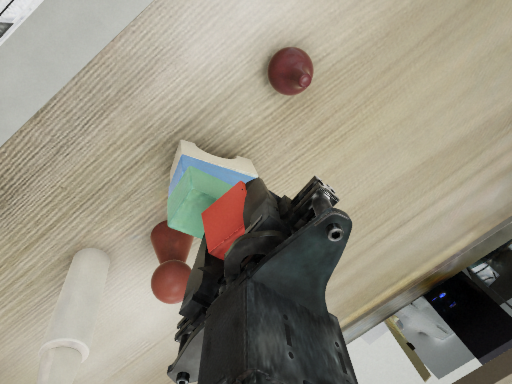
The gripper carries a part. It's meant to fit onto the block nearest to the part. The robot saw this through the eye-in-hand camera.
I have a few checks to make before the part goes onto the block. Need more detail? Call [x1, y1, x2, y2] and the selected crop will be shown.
[120, 130, 350, 360]
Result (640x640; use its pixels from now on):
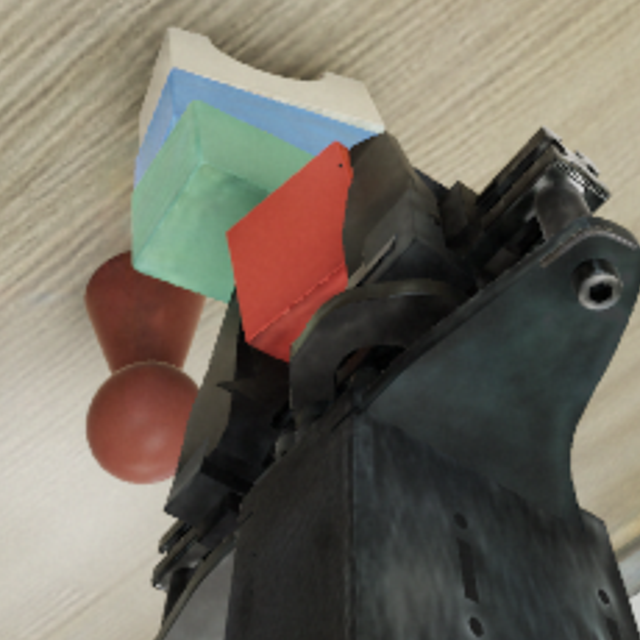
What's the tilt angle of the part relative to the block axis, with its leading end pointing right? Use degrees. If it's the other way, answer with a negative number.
-1
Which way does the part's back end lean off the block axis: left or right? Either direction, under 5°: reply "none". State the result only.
none
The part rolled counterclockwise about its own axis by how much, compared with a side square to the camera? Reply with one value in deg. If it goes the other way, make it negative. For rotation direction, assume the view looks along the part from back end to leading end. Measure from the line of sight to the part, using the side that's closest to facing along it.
30
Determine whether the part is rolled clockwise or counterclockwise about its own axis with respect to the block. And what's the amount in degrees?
Clockwise, 11°
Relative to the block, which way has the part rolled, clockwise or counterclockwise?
Clockwise
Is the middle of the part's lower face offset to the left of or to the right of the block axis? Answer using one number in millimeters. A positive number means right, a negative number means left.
11
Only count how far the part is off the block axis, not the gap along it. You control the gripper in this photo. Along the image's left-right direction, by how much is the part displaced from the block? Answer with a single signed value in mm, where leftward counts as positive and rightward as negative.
-11 mm
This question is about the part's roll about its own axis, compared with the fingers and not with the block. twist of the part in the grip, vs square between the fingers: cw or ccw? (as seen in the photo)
cw
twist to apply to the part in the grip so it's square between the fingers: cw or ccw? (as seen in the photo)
ccw
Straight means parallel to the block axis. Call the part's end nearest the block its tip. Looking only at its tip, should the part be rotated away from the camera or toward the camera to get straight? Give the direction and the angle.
Away from the camera, 7°
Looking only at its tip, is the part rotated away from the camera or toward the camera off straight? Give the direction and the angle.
Toward the camera, 7°
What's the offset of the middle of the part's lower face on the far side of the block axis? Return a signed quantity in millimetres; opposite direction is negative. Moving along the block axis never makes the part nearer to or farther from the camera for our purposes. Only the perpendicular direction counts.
-12
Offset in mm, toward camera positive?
12 mm
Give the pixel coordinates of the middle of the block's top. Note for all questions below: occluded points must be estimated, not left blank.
[286, 267]
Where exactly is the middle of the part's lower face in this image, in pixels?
[329, 219]
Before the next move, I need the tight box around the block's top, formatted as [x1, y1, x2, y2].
[129, 159, 430, 357]
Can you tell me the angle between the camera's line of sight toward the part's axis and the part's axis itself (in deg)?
42°
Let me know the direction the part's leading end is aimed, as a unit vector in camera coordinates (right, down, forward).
[-0.25, -0.59, 0.76]
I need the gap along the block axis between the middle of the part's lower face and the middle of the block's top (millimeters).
5 mm
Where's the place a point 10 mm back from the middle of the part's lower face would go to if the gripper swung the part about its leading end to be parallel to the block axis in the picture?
[338, 247]
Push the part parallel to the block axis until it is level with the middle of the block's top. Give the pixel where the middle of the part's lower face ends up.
[324, 205]
